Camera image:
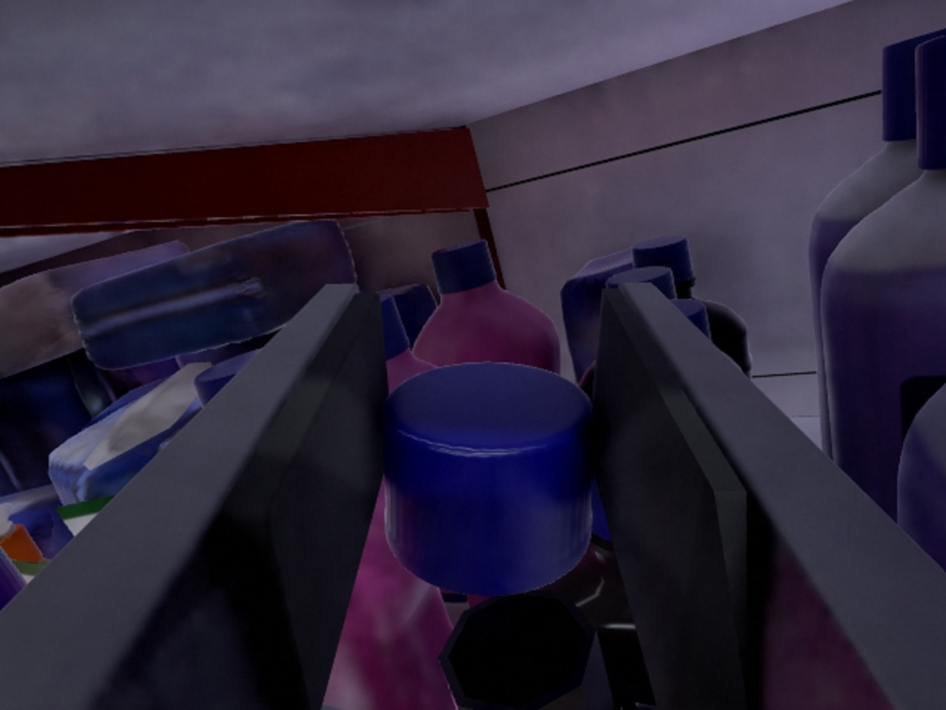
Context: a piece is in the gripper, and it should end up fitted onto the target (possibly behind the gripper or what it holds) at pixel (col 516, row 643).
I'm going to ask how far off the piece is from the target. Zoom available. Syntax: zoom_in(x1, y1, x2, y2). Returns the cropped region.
zoom_in(200, 180, 730, 710)
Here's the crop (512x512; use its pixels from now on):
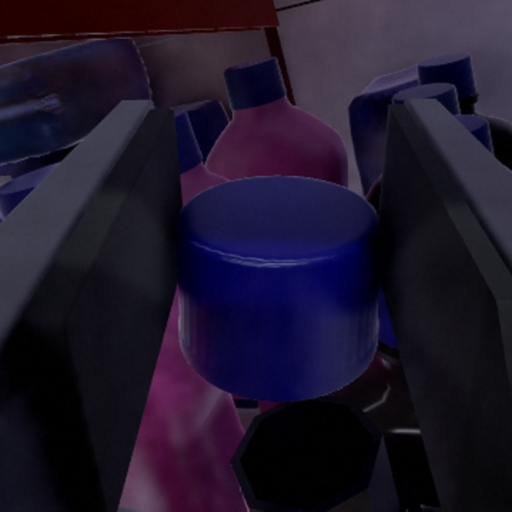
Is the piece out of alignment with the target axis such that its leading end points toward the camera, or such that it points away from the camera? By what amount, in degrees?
Away, 5.1 degrees
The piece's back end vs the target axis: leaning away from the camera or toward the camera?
Toward
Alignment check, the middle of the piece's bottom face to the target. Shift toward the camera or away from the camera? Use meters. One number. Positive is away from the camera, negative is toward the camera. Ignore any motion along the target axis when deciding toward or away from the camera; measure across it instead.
-0.0038
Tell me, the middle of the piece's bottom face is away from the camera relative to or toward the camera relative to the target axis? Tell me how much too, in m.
Away, 0.0038 m
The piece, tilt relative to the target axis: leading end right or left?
Left
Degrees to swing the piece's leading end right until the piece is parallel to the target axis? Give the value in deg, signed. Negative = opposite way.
13.4
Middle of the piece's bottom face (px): (278, 328)
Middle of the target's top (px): (305, 447)
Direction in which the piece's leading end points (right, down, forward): [0.01, 0.93, 0.36]
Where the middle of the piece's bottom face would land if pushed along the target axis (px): (306, 426)
